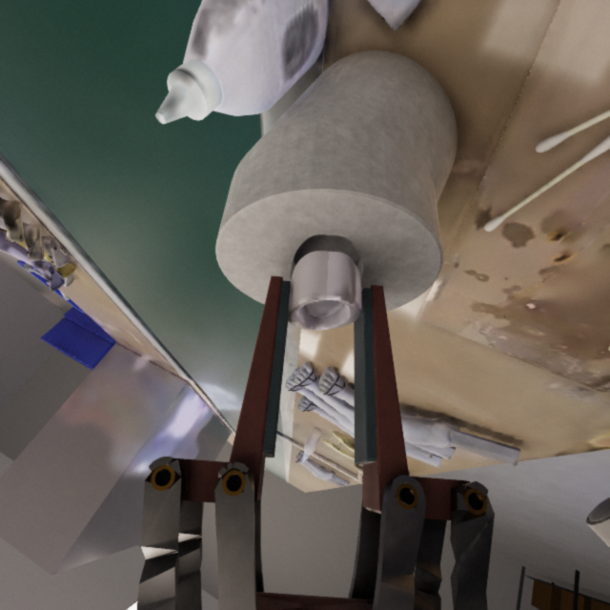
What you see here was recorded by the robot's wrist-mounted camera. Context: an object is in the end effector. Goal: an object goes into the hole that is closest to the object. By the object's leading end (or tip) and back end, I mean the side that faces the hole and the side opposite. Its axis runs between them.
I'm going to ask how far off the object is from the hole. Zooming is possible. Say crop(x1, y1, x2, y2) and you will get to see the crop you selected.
crop(260, 220, 390, 350)
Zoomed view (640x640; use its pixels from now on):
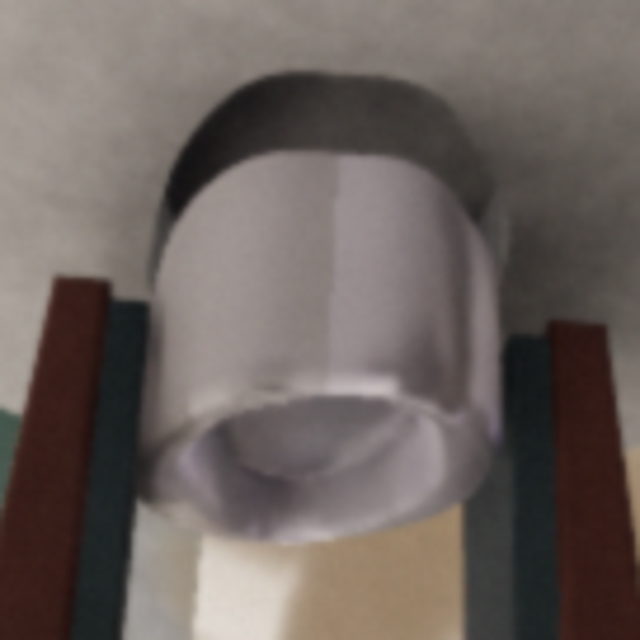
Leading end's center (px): x=320, y=299
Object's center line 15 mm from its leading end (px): x=310, y=472
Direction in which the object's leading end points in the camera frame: [0.07, -0.93, 0.36]
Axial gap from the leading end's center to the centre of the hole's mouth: 3.7 mm
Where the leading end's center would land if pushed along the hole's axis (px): x=322, y=260

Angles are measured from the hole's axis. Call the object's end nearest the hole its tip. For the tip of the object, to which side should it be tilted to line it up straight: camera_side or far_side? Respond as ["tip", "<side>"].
["tip", "far_side"]

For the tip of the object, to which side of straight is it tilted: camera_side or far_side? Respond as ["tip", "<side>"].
["tip", "camera_side"]
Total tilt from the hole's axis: 6 degrees
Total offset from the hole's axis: 0.2 mm
